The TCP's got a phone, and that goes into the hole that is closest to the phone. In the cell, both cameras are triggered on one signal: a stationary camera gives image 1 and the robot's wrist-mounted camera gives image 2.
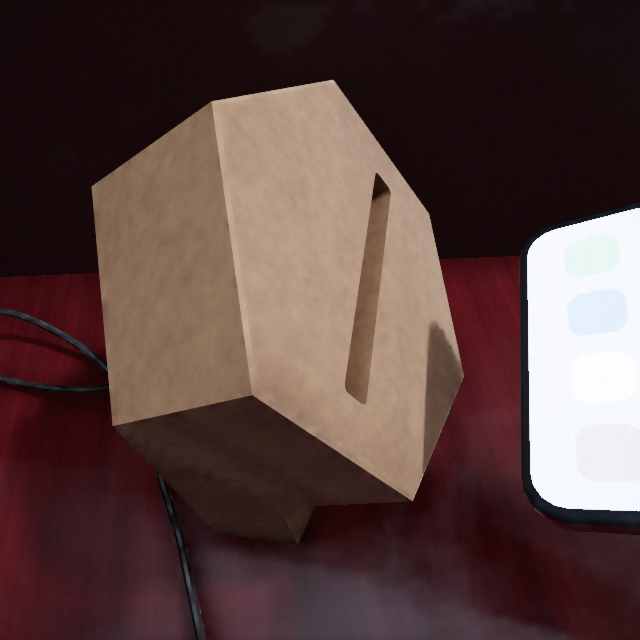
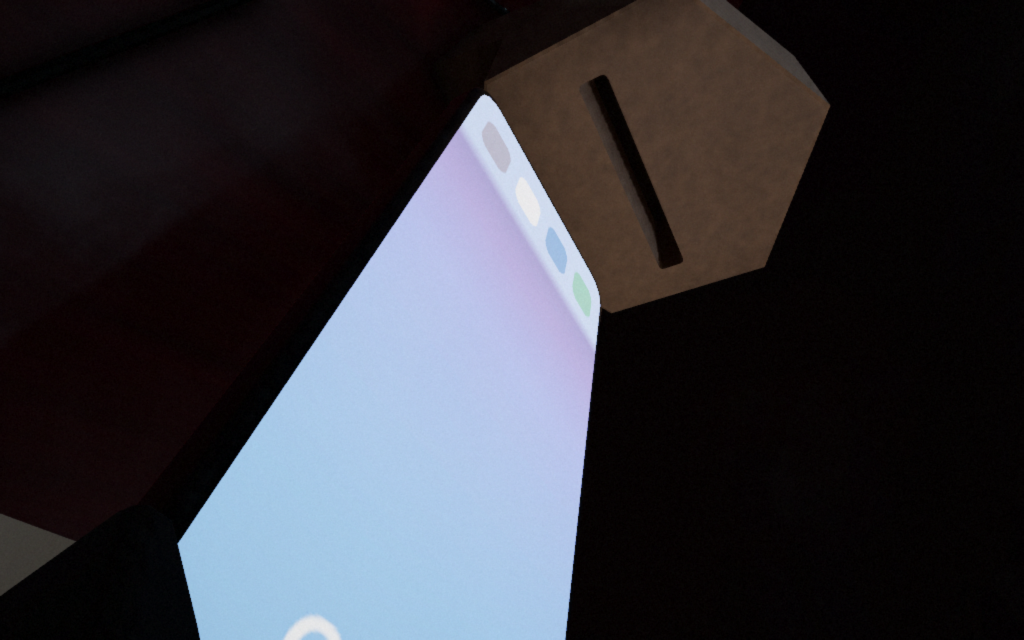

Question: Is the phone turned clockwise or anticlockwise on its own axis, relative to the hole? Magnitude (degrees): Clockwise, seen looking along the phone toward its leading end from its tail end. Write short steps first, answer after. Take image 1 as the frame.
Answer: Across its leading end, its midline runs from [522, 253] to [524, 503]
Matched to the hole, that would run from [523, 255] to [523, 502]
So it's rolled about 2° anticlockwise
Answer: Anticlockwise, 2 degrees
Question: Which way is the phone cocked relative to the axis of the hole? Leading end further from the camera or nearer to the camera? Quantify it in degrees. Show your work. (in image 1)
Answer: If it were straight, the phone would be seen about 75° from end-on
It's seen about 75° from end-on
Its tail end leans 75 - 75 = 0°
Answer: 0 degrees
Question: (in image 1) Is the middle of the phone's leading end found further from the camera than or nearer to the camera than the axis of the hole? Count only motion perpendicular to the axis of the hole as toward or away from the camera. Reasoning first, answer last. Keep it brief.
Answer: Image 1: leading end at [523, 361], hole at [371, 273]
Image 2: leading end at [538, 202], hole at [636, 183]
Let g be the gap along the axis, d the offset away from image 1's camera, and s the offset downward in image 1
s ≈ 32.0 mm
In image 1 it looks 27.9 mm out along the axis: 0.89 g + 0.46 d - 0.06 s = 27.9
In image 2 it looks -28.3 mm across the axis (right is positive): -0.55 d - 0.83 s = -28.3
Solving: g = 31.9 mm, d = 3.2 mm
Answer: Further
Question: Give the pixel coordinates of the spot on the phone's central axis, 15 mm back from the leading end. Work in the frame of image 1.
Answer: [591, 353]
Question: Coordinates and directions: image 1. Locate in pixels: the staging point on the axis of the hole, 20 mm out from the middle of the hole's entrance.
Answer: [438, 250]
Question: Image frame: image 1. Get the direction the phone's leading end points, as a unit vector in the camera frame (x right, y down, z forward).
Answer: [-0.79, 0.17, 0.58]
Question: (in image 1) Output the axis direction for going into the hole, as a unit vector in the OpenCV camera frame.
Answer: [-0.79, 0.24, 0.56]
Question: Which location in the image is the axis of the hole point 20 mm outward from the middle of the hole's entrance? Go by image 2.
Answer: [638, 214]
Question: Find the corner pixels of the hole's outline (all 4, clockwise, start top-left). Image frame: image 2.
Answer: [577, 86], [605, 72], [684, 262], [660, 269]
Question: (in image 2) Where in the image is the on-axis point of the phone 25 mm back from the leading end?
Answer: [524, 247]
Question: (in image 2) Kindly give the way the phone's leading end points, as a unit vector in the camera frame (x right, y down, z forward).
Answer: [0.18, -0.63, 0.75]
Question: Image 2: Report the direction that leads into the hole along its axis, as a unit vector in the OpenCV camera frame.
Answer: [0.13, -0.67, 0.73]
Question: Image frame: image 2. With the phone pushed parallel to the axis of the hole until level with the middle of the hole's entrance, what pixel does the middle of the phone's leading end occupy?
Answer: [547, 153]
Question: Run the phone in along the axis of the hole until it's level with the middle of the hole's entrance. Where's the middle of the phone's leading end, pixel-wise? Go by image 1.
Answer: [407, 384]
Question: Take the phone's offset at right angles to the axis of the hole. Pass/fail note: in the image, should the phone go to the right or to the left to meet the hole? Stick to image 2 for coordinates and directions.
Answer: To the right
